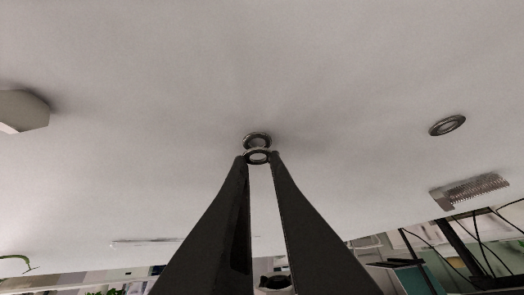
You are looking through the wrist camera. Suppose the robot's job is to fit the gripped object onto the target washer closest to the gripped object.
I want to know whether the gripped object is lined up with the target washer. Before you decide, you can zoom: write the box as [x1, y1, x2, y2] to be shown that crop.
[210, 90, 310, 190]
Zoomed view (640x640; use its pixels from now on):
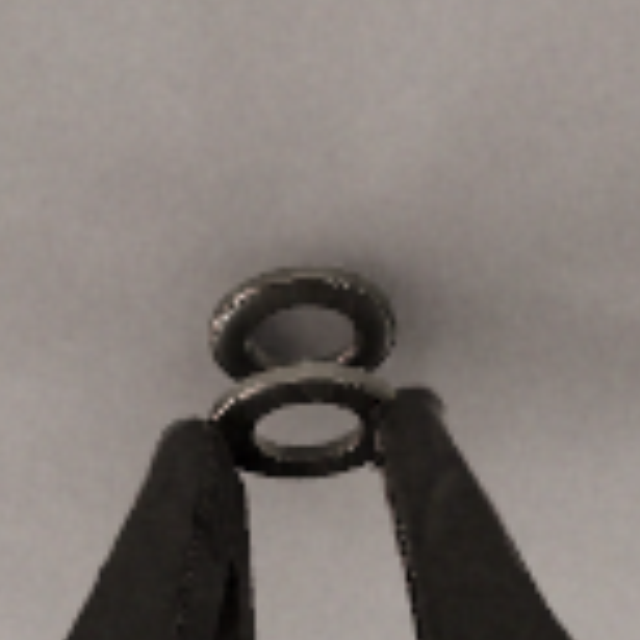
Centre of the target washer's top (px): [303, 343]
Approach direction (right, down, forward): [-0.09, -0.79, 0.60]
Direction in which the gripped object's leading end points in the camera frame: [-0.09, -0.83, 0.56]
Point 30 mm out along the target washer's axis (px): [330, 615]
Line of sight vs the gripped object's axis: 58.7°
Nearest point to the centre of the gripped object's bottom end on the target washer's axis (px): [309, 405]
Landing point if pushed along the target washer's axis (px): [300, 356]

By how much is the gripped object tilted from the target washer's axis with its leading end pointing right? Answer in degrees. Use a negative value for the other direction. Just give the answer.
0.4

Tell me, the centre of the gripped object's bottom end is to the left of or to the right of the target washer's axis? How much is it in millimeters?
Left, 0.5 mm

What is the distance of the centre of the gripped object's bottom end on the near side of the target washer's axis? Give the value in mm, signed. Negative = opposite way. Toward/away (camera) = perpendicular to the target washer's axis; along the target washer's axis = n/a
-2.1

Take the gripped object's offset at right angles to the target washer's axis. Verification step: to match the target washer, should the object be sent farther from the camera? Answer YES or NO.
NO
